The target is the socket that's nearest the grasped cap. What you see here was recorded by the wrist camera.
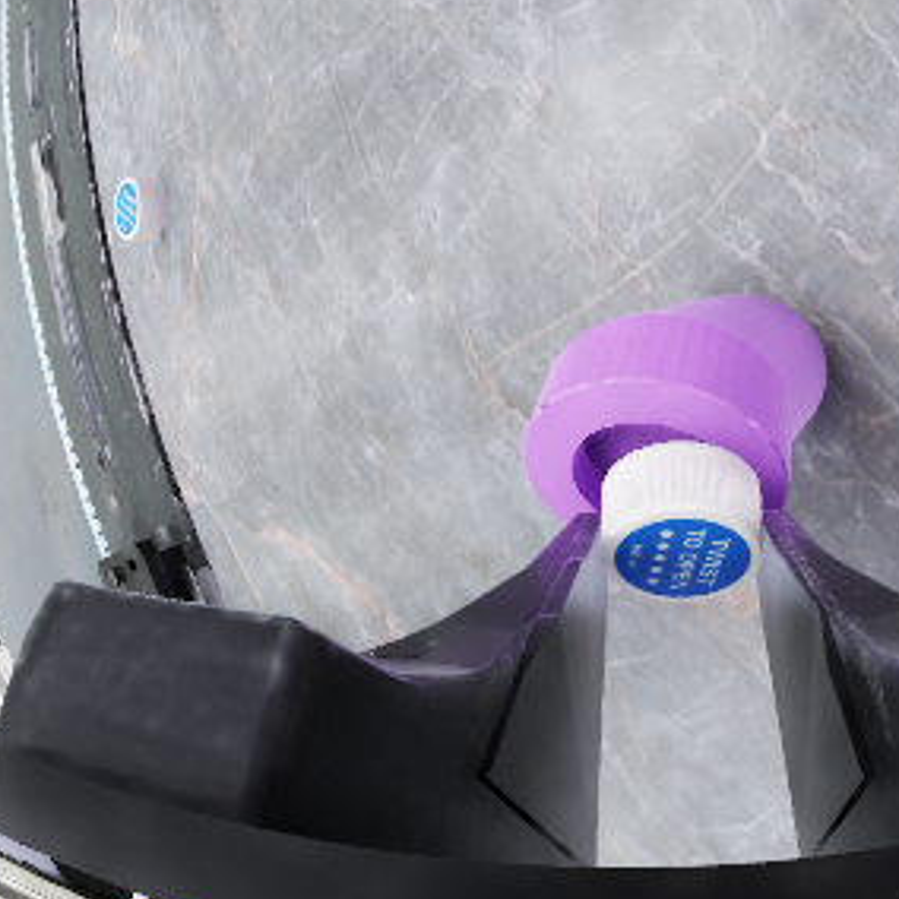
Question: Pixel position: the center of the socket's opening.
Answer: (652, 482)
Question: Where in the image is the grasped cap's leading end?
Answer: (680, 495)
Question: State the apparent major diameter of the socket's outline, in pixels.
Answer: 166 px
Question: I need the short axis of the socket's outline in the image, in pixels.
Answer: 107 px
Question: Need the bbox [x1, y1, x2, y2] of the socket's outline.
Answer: [571, 422, 735, 533]
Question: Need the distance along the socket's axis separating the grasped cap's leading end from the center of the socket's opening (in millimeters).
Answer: 3 mm
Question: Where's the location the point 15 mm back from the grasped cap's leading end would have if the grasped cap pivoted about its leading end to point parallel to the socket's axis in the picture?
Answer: (669, 557)
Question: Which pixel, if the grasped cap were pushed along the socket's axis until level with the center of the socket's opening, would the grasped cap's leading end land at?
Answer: (682, 486)
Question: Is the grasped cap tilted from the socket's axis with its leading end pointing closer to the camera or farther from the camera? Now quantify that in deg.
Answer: farther, 1.6°
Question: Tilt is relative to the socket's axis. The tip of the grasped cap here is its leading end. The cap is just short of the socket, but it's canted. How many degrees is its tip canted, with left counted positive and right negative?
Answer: +9.1°
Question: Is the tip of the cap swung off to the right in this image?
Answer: No.
